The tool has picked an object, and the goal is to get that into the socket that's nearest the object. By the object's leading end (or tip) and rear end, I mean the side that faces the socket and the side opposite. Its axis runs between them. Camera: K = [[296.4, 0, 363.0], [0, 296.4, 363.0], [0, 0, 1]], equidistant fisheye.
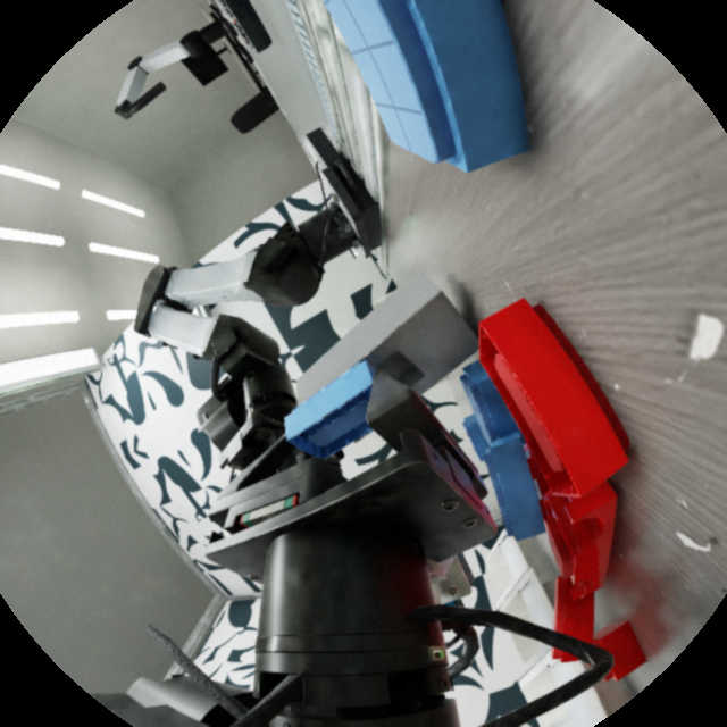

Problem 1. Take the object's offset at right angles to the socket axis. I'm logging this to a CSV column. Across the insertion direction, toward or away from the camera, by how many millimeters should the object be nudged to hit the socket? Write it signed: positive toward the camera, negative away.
-12

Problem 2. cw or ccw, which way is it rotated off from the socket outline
cw

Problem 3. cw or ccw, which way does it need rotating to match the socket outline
ccw

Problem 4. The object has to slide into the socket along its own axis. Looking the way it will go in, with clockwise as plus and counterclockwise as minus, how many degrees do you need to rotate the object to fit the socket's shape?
-6.2°

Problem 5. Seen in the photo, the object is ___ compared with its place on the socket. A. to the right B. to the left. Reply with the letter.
B

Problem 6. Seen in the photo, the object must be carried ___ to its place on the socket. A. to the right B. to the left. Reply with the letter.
A

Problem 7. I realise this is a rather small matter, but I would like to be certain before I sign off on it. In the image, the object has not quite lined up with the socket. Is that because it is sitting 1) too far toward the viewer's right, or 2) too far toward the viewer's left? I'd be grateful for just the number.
2
